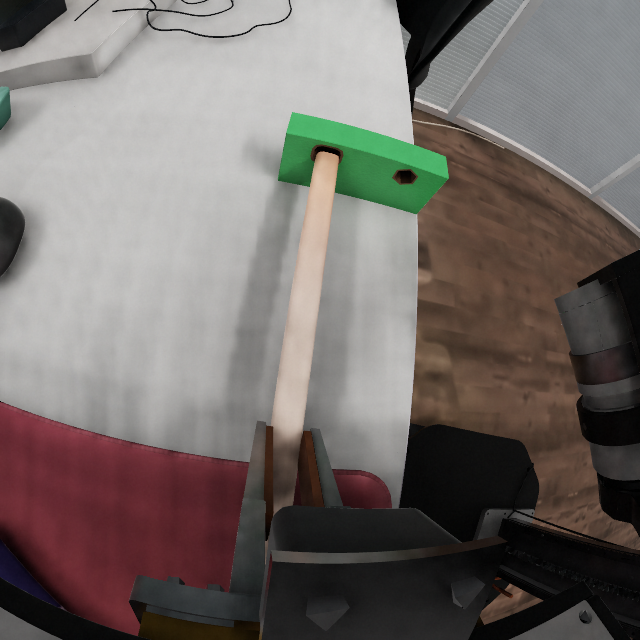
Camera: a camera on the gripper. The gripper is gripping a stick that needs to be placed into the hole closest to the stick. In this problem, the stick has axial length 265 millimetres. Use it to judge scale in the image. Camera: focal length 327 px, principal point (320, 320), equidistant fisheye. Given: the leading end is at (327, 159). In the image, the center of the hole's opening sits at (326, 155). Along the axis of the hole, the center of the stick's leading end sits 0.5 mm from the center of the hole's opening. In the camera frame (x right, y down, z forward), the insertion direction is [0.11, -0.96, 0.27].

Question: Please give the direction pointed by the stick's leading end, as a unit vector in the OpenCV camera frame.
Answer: [0.12, -0.95, 0.29]
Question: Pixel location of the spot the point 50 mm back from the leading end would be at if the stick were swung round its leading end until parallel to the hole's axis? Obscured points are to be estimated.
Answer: (316, 230)
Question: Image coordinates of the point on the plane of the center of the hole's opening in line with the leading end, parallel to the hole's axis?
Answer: (327, 158)
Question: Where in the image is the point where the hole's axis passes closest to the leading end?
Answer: (326, 156)
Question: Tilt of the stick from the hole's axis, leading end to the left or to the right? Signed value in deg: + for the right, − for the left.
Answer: 1
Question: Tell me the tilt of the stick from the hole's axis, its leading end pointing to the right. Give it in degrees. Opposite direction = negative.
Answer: 1
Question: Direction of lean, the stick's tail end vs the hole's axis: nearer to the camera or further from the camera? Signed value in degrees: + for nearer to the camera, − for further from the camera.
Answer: 1
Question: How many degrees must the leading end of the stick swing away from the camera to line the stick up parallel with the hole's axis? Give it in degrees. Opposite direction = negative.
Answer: -1
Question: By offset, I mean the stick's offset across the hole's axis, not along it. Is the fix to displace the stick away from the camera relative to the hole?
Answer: No
